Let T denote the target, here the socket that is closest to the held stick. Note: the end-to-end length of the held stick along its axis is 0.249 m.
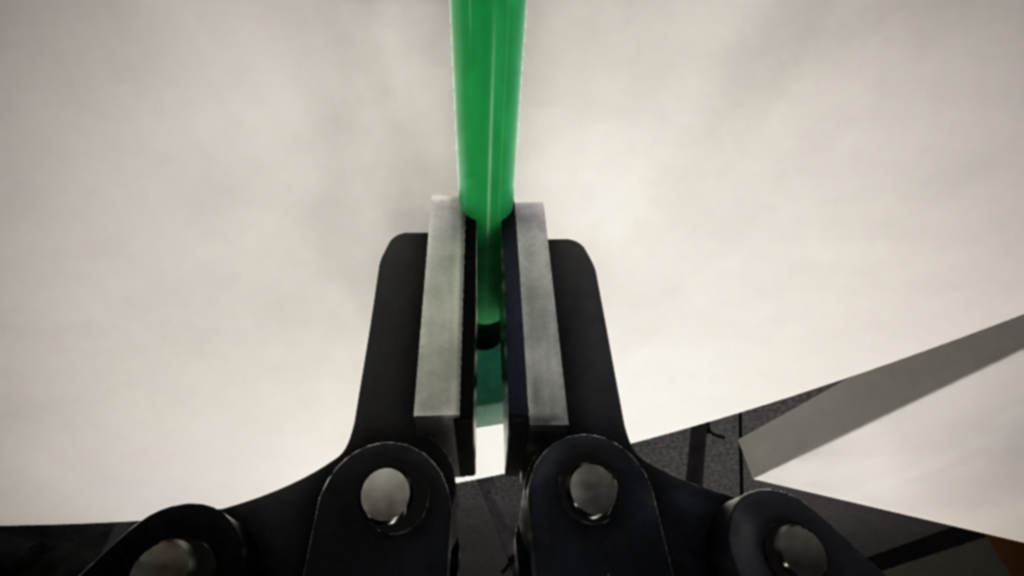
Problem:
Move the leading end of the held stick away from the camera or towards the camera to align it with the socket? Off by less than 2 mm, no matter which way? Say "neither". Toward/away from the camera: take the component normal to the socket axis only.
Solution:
away

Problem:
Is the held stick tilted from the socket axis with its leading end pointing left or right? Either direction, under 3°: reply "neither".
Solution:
neither

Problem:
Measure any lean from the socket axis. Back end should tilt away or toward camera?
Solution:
toward

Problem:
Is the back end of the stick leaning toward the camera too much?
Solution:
No

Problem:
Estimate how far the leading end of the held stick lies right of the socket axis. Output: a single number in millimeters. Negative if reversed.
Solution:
0.4

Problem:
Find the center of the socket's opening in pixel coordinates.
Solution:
[483, 329]

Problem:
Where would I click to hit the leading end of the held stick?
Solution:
[485, 306]

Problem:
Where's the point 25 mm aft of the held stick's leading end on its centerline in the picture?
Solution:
[488, 210]

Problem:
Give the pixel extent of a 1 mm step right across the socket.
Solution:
4.3

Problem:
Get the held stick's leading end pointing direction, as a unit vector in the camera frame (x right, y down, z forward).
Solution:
[-0.06, 0.61, 0.79]

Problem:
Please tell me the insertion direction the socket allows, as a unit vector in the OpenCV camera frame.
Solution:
[-0.06, 0.37, 0.93]

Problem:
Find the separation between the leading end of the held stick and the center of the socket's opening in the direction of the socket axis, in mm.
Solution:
22.9

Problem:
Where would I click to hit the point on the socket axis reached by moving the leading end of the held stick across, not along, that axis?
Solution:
[483, 294]

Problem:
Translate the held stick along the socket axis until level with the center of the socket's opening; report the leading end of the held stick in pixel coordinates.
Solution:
[484, 339]

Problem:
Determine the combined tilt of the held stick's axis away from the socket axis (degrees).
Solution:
16
